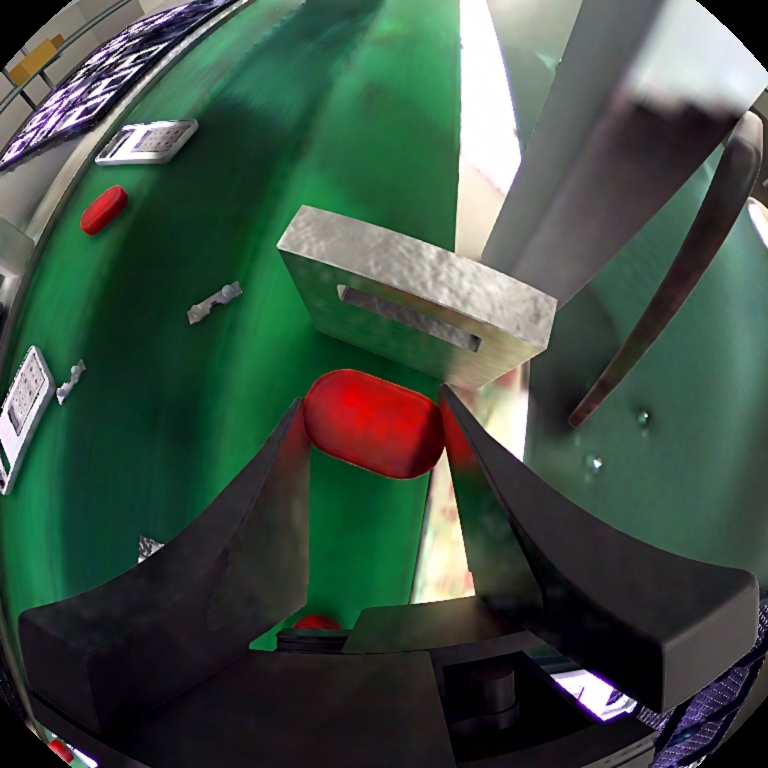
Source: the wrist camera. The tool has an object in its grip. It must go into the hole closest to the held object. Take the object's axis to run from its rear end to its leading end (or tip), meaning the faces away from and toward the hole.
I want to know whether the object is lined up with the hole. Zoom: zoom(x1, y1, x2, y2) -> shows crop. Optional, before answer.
zoom(260, 260, 540, 540)
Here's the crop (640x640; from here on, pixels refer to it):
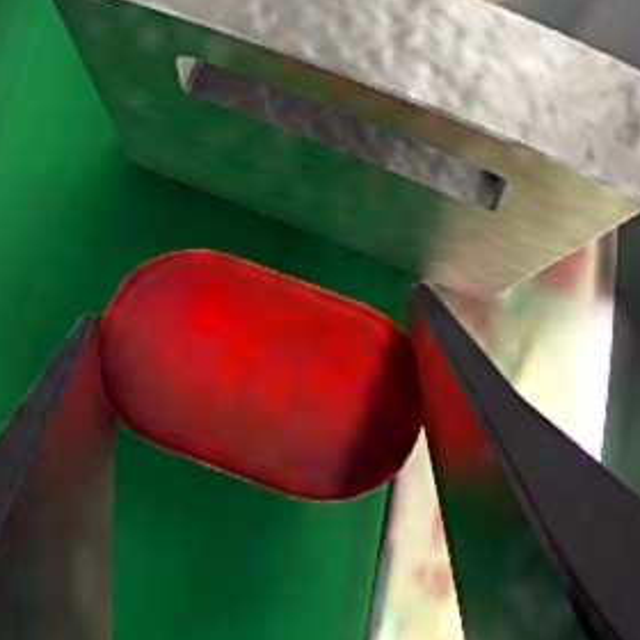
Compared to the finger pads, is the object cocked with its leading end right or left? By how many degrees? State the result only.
Right, 26°
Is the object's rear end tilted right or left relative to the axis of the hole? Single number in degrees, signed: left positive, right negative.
-1
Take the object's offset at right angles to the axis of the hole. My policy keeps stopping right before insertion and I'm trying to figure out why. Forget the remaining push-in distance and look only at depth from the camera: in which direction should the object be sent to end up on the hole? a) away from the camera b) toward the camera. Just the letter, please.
b
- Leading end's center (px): (295, 283)
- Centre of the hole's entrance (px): (342, 133)
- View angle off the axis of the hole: 68°
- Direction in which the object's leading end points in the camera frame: [0.35, -0.92, 0.17]
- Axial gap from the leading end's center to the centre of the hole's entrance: 2.39 cm
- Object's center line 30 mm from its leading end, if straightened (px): (229, 447)
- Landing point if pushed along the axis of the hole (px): (345, 160)
